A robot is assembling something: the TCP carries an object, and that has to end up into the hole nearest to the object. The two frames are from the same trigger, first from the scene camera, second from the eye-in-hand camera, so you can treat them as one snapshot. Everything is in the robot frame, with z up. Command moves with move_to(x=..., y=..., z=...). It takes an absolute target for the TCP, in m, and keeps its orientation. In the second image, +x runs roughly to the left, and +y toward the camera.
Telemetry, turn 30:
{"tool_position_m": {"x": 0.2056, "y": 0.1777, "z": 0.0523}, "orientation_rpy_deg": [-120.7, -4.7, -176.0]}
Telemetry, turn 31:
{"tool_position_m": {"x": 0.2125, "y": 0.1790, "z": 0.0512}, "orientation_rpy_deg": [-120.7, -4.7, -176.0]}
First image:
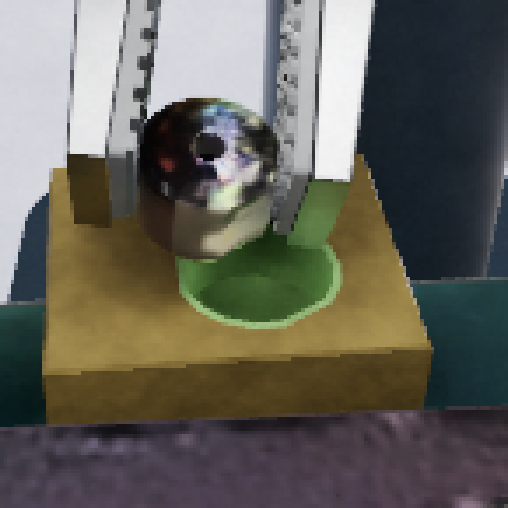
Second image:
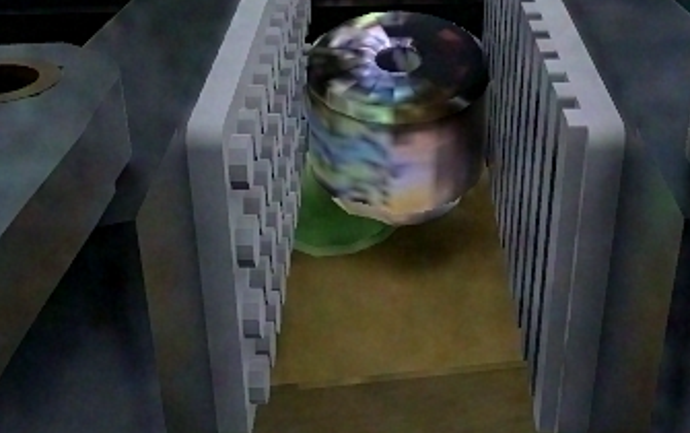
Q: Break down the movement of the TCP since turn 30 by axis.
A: {"x": 0.0069, "y": 0.0013, "z": -0.0011}
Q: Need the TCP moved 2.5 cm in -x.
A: move_to(x=0.1875, y=0.1790, z=0.0512)
